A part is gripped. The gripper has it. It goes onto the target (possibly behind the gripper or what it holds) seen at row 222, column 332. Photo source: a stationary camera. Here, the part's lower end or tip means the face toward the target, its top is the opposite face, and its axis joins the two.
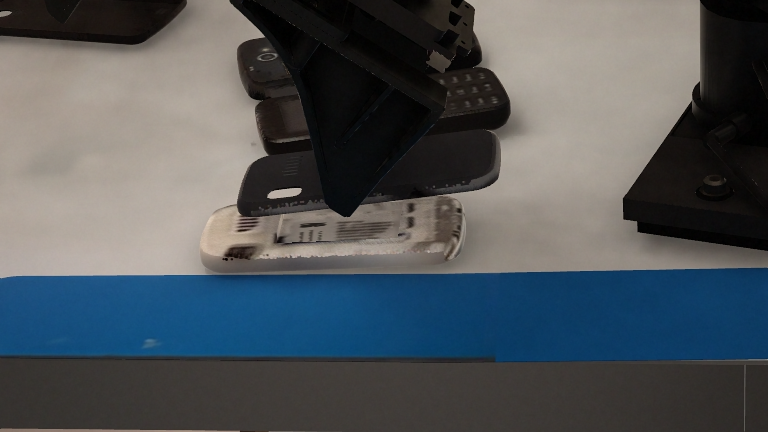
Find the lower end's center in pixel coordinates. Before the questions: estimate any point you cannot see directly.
[370, 177]

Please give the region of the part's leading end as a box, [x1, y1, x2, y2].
[238, 140, 501, 215]

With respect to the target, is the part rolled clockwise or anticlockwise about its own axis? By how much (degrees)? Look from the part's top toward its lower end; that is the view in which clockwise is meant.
0°

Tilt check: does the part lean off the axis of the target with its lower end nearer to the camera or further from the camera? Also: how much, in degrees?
1° nearer

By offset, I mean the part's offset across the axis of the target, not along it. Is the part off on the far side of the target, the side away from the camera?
Yes

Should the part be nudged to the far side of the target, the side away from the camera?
No

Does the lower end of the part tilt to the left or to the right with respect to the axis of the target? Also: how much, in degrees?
5° right

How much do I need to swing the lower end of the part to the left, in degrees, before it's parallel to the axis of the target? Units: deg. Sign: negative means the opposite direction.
+5

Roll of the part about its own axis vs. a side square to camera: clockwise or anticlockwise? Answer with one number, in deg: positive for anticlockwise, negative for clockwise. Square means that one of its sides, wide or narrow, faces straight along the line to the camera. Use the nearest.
-10
